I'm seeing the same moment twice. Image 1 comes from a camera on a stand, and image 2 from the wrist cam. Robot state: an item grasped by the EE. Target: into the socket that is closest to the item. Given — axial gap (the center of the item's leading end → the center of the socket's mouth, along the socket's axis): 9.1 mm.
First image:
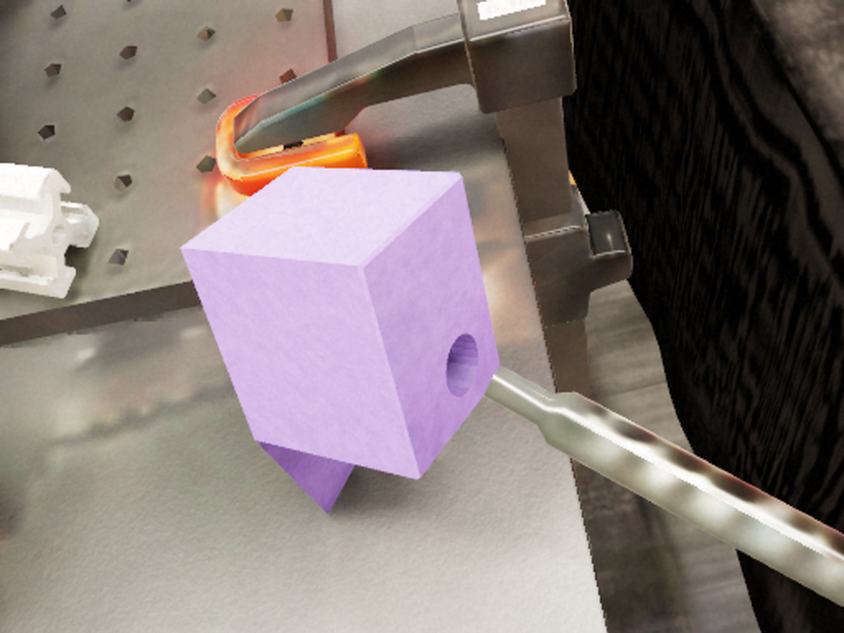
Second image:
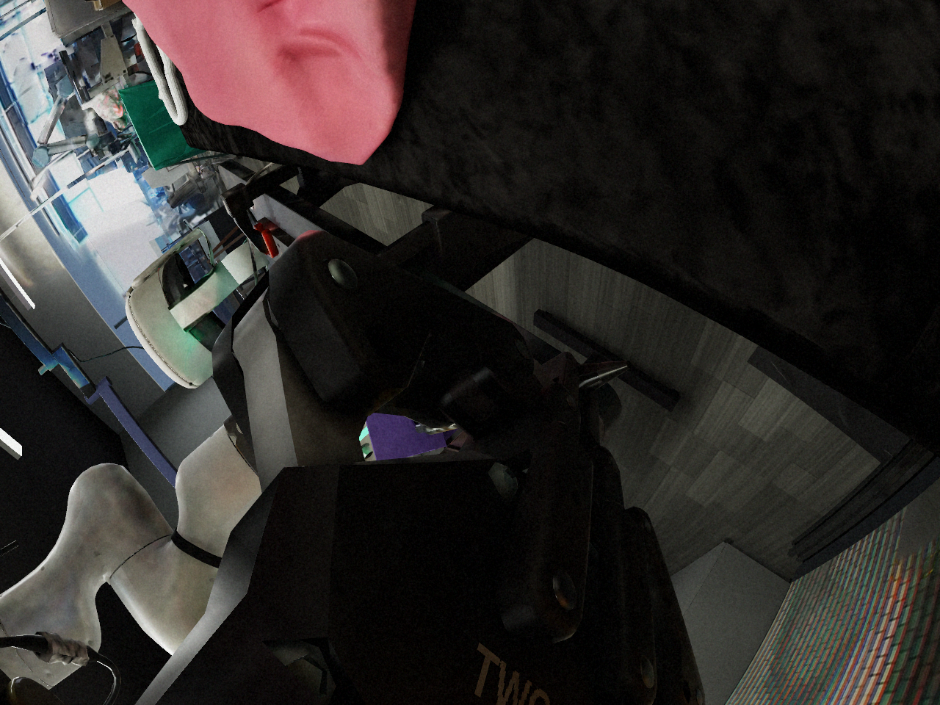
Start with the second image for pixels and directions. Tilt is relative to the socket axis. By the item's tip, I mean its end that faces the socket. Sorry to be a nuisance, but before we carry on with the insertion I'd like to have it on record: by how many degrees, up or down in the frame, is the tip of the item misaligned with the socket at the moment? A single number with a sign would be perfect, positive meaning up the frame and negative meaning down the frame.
-9°
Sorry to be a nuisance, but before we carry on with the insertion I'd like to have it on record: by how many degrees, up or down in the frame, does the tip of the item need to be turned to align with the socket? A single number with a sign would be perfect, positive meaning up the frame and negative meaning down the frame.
+9°
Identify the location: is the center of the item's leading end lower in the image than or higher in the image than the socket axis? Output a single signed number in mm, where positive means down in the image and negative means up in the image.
+5.3
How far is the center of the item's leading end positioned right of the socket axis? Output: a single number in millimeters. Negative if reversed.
-0.4
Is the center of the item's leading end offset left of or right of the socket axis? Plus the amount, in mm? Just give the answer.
left, 0.4 mm
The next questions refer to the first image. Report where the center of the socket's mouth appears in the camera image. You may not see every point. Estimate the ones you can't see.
[462, 365]
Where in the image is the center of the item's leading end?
[492, 381]
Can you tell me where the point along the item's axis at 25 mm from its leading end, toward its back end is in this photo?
[626, 453]
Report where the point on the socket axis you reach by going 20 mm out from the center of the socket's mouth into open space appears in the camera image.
[565, 381]
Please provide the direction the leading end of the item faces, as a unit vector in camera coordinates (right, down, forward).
[-0.86, -0.46, 0.22]
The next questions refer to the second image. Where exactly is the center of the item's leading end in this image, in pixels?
[420, 428]
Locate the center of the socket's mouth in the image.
[421, 418]
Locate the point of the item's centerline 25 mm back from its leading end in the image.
[440, 422]
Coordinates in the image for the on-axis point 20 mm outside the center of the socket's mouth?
[420, 419]
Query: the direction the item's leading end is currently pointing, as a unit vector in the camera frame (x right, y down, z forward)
[-0.51, 0.27, 0.81]
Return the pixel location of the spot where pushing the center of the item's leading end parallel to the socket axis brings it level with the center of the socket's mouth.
[420, 427]
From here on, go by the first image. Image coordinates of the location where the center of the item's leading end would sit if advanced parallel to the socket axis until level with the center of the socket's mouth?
[447, 373]
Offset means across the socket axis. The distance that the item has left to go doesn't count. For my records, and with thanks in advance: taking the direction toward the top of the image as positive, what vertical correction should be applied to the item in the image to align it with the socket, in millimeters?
+1.9 mm
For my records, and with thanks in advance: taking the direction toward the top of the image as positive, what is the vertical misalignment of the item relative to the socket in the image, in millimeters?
-1.9 mm
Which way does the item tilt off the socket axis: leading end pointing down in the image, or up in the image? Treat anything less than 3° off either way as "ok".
up
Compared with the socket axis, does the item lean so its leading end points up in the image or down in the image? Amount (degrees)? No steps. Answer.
up, 19°
